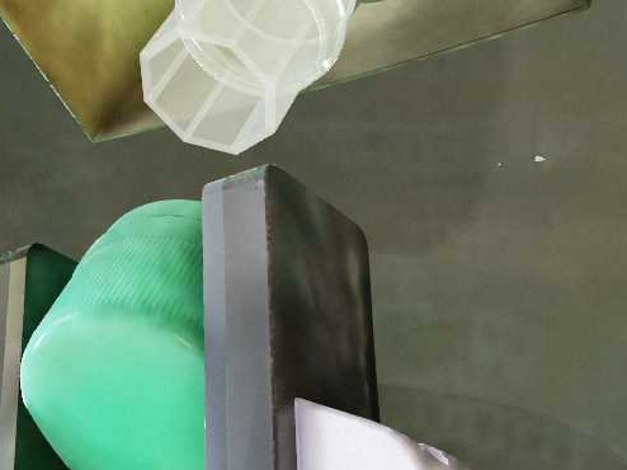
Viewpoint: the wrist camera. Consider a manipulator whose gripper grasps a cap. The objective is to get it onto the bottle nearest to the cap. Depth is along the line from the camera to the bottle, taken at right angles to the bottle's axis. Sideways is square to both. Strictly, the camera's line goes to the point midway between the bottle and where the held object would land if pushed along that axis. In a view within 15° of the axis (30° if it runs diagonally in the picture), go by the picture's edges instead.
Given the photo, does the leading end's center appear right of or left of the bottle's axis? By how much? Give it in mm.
Right, 13 mm
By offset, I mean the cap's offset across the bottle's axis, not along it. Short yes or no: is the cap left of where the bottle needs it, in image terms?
No
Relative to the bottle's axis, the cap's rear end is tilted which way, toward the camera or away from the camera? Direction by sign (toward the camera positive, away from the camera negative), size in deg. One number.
12
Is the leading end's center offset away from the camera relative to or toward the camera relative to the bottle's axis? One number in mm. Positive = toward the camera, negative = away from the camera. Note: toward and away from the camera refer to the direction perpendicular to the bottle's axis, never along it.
7
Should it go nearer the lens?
No
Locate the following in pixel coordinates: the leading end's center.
[200, 295]
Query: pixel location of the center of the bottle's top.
[206, 93]
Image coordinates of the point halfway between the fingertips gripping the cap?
[172, 242]
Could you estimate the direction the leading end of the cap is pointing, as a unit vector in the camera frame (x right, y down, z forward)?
[0.29, -0.53, 0.80]
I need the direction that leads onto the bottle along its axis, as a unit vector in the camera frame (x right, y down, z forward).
[0.38, -0.66, 0.65]
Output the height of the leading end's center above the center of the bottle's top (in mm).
35 mm
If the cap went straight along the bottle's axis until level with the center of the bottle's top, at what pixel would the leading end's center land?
[306, 109]
